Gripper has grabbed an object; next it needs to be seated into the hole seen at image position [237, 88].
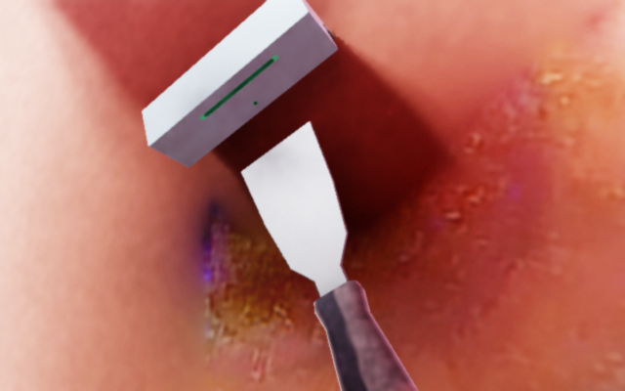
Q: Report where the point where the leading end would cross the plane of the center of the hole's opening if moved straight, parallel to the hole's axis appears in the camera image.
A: [259, 109]
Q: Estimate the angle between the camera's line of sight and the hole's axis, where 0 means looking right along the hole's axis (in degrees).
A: 41
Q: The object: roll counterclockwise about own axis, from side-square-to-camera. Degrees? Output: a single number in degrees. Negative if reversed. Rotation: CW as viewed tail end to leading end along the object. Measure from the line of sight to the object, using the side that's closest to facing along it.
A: +21
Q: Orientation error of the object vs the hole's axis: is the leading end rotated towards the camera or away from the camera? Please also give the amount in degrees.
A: 1 degree towards
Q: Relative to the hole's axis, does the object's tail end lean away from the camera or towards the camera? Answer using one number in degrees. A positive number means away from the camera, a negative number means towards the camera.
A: +1
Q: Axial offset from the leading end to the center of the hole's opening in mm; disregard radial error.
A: 32 mm
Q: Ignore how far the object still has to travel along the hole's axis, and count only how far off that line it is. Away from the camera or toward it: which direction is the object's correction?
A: Toward the camera.
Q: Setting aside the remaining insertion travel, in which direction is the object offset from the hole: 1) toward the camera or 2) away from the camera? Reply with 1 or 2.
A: 2
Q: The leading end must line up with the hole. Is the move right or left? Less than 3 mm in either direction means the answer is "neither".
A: left
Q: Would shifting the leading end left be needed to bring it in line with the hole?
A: yes
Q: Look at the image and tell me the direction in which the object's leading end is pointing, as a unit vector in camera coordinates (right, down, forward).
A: [-0.35, -0.77, 0.54]
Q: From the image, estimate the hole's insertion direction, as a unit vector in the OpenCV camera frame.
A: [-0.33, -0.76, 0.55]
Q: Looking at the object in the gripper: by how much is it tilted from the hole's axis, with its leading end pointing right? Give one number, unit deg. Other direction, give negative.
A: -1
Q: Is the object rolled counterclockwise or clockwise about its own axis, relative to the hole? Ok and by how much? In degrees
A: 1 degree clockwise
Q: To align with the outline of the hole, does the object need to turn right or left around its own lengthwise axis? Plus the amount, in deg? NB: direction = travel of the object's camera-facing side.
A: 1 degree left
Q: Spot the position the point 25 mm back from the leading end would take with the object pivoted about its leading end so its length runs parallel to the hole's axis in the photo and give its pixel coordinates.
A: [288, 181]
